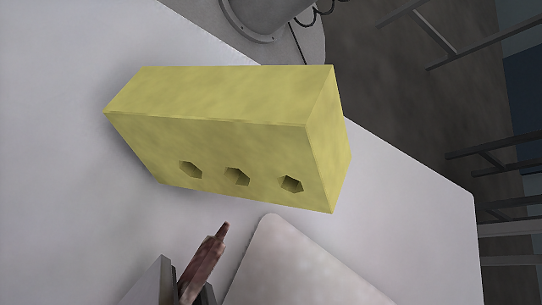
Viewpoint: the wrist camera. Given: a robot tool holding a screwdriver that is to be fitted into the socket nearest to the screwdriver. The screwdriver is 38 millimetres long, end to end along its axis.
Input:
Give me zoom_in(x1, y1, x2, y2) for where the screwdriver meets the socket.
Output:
zoom_in(140, 115, 330, 305)
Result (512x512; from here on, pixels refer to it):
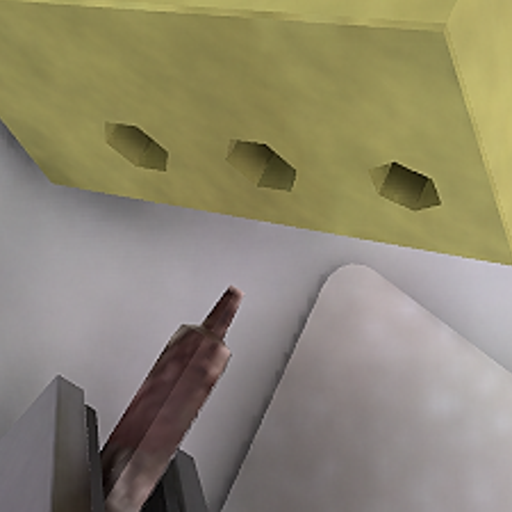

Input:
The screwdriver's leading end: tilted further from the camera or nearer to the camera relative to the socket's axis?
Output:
Nearer

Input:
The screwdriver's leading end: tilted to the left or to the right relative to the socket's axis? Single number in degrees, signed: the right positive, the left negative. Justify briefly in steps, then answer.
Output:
Leading end at (237, 289)
20 mm back along its center line: (147, 438)
If it were straight, that would be at (160, 440)
The difference has a component of 12.3 px to the left
At about 8.74 px/mm, that's 12.3 / 8.74 = 1.4 mm
Its back end leans asin(1.4 / 20) = 4° that way, so its leading end points to the right
So: 4
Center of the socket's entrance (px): (260, 165)
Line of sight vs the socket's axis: 61°
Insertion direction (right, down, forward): [0.37, -0.74, 0.56]
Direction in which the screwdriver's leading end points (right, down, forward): [0.49, -0.80, 0.35]
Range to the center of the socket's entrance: 13.6 cm
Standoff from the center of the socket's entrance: 16.8 mm
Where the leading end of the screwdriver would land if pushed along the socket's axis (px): (292, 182)
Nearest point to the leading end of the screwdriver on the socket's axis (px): (203, 272)
